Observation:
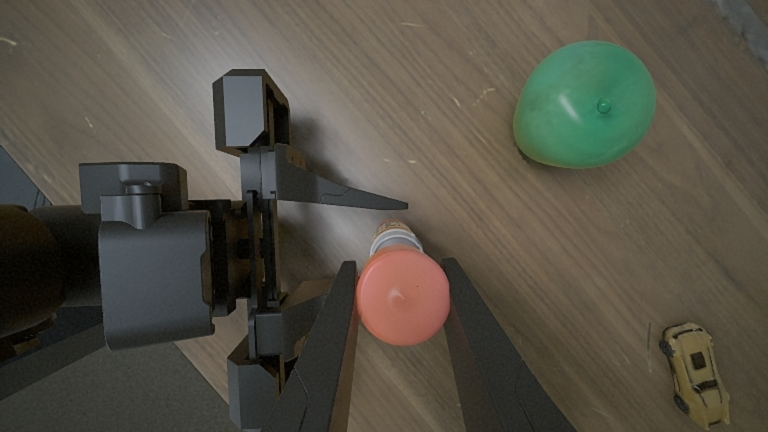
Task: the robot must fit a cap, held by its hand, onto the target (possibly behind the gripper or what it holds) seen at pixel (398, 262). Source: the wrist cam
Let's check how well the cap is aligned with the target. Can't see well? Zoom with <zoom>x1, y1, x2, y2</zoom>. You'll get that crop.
<zoom>330, 210, 470, 350</zoom>
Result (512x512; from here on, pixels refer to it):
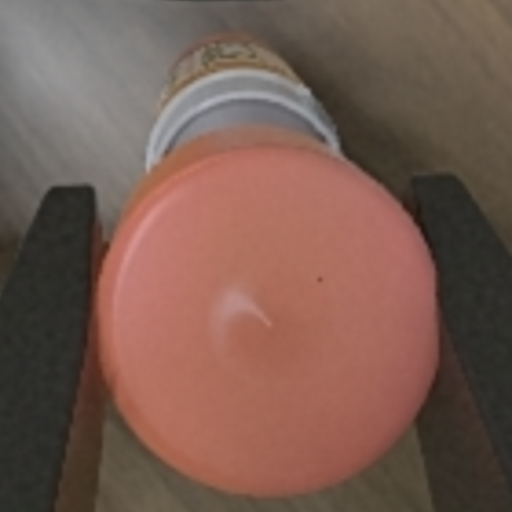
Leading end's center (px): (253, 266)
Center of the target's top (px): (248, 191)
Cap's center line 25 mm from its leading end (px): (270, 323)
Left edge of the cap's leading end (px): (111, 266)
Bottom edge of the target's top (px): (248, 291)
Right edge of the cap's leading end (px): (394, 266)
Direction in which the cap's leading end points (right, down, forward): [0.00, 0.03, 1.00]
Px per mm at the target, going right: 8.2

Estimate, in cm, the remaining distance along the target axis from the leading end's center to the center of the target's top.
Hard to tell when looking along the axis: roughly 1.80 to 3.40 cm. A side view would help.
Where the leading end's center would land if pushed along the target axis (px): (242, 203)

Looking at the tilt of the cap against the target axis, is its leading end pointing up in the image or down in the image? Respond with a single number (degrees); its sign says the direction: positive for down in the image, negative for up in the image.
5

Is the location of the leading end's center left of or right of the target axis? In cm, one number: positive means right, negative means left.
-0.08

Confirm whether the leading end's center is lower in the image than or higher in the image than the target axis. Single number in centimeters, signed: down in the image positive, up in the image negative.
0.15
